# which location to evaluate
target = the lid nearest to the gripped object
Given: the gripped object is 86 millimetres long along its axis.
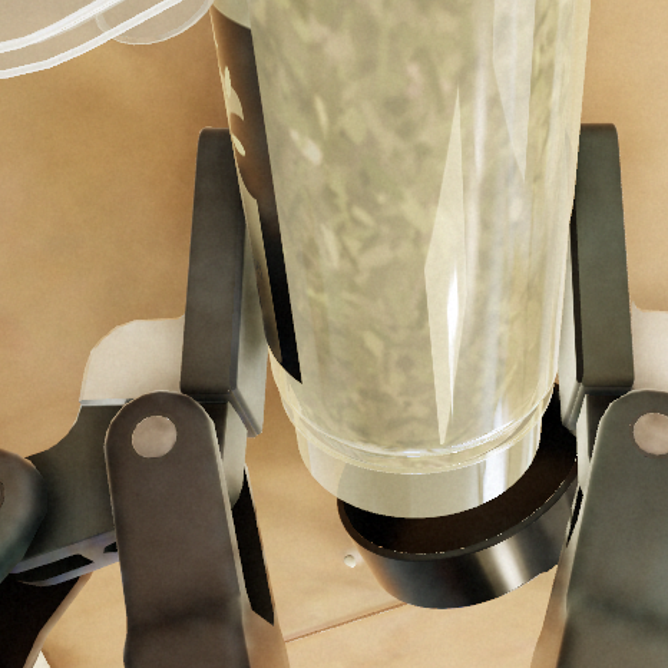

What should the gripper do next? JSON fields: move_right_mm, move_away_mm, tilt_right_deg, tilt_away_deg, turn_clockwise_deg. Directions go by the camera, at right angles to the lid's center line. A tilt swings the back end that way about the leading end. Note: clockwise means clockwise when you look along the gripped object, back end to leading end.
{"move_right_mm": 3.5, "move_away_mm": 5.7, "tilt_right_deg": -16, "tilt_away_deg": 11, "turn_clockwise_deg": 0}
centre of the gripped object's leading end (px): x=418, y=423
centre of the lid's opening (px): x=458, y=456
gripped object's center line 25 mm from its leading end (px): x=413, y=295
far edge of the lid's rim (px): x=427, y=393
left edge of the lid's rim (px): x=344, y=510
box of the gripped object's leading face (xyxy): [297, 345, 539, 517]
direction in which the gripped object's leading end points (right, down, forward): [0.03, 0.77, 0.64]
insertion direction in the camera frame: [0.35, 0.78, 0.52]
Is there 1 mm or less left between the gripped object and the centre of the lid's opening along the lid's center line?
no
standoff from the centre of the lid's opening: 13.8 mm
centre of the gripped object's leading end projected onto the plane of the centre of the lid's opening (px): x=448, y=485
